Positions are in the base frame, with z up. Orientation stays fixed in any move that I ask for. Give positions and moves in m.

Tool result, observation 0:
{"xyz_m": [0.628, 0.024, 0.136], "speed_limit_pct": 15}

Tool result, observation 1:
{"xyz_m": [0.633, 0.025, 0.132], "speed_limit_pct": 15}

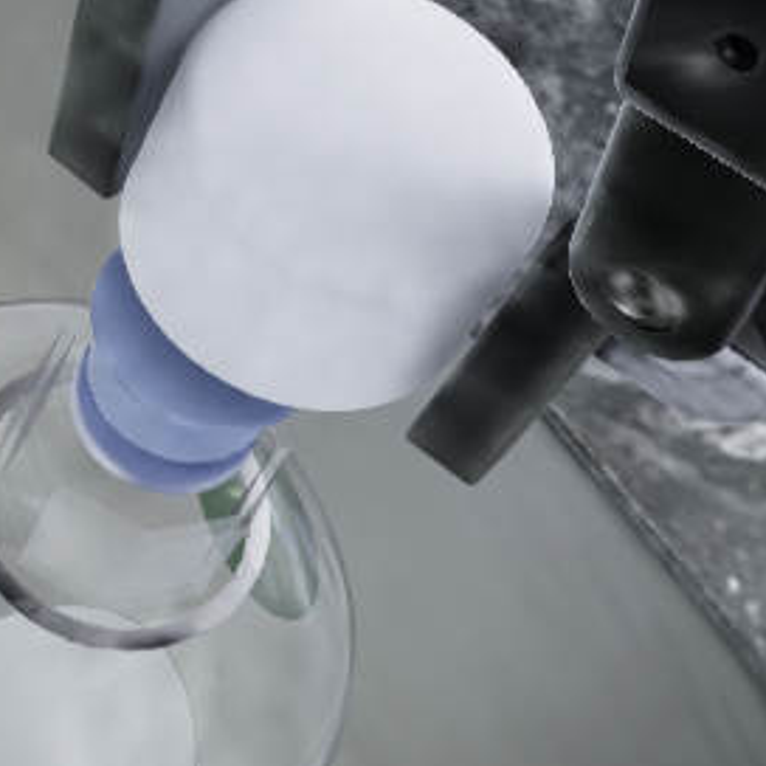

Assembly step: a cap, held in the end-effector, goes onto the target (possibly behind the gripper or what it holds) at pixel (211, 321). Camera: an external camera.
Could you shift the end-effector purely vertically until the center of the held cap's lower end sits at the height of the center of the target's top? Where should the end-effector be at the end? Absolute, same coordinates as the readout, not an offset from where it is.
[0.633, 0.025, 0.130]
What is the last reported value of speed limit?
15%
